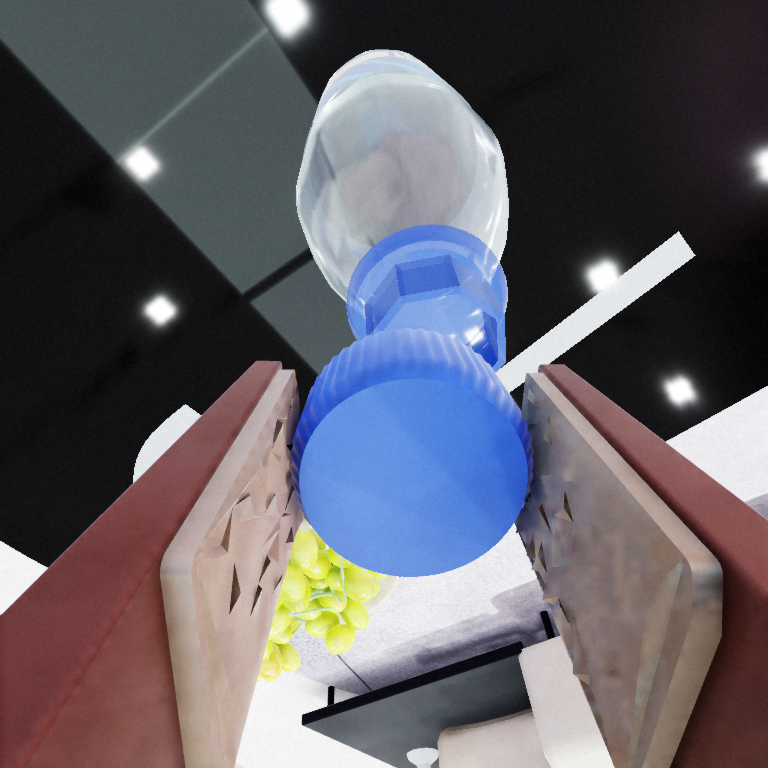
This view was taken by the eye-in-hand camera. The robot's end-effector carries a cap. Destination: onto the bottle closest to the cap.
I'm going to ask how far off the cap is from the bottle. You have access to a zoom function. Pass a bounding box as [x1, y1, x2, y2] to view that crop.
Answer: [240, 180, 690, 630]
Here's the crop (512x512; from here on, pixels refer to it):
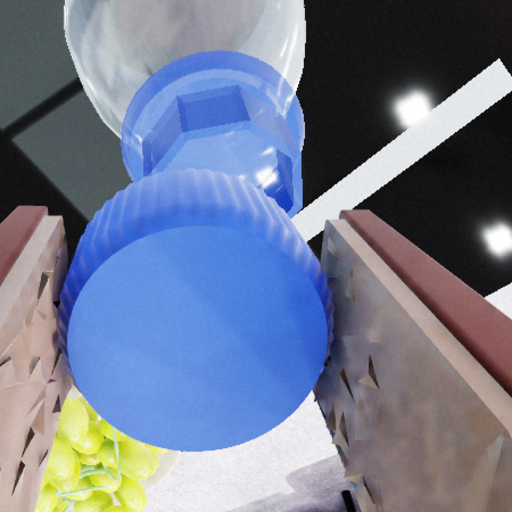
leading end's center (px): [189, 281]
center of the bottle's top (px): [225, 194]
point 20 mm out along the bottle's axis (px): [247, 283]
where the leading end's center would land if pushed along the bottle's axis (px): [180, 208]
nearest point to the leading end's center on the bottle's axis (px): [242, 266]

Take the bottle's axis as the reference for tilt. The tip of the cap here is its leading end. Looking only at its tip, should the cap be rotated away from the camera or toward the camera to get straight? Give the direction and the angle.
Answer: Toward the camera, 17°

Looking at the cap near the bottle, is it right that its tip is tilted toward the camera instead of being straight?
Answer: No

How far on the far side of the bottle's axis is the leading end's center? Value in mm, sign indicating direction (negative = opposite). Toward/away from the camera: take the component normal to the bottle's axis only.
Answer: +1.0

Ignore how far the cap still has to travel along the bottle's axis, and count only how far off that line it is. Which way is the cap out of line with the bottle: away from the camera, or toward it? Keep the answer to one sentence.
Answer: It is out of line away from the camera.
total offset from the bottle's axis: 7.2 mm
